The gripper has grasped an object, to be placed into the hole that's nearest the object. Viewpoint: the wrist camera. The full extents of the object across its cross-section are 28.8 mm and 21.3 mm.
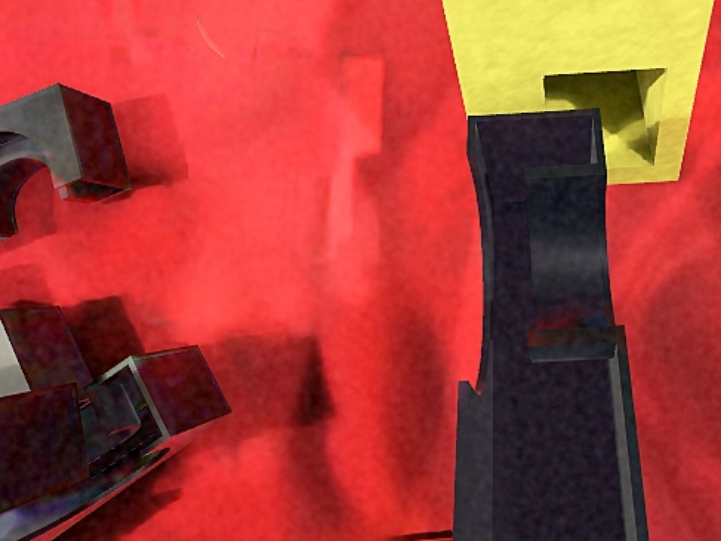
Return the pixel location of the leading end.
(538, 159)
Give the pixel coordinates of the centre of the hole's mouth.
(602, 124)
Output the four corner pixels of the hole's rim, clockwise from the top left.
(542, 75), (667, 67), (653, 165), (549, 171)
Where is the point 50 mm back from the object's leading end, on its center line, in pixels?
(551, 477)
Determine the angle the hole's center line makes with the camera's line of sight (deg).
51°
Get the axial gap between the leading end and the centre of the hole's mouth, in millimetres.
11.3 mm
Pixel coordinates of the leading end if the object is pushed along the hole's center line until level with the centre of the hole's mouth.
(536, 111)
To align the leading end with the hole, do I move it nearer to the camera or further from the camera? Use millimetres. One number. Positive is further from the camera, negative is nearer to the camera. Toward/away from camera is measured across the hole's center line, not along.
5.8
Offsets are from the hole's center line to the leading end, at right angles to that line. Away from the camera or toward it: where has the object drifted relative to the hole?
Toward it
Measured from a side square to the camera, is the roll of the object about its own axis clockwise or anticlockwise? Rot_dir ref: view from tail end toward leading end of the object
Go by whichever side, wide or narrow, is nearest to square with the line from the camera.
anticlockwise
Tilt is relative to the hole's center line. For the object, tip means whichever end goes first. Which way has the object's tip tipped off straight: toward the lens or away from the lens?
Toward the lens, by 4°.
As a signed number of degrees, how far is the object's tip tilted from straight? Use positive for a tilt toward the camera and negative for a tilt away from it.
+4°
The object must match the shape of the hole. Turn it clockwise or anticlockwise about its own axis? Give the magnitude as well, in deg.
0°
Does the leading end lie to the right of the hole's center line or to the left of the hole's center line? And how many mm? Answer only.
left, 12.6 mm
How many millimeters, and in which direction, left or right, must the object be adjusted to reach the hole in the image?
12.6 mm, right
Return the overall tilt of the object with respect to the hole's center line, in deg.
4°
